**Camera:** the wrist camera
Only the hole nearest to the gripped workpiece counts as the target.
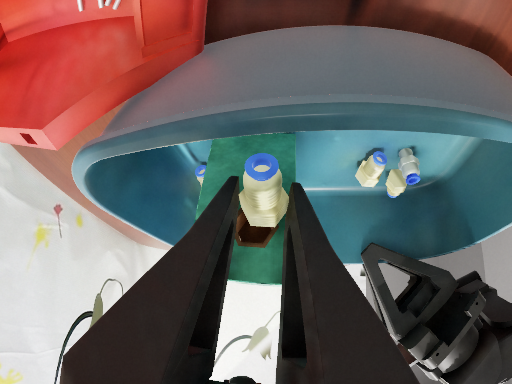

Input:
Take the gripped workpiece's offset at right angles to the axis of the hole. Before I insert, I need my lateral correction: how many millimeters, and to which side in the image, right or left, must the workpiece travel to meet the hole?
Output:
5.9 mm, left

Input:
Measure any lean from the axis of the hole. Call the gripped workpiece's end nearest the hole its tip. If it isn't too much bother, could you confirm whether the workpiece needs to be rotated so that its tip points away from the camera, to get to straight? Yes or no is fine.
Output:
Yes

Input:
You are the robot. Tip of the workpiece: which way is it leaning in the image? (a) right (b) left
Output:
b

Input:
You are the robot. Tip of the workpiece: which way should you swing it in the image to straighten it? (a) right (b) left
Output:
a

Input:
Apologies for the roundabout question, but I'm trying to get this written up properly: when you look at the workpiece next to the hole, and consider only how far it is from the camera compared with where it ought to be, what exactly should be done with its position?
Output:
Move it farther from the camera
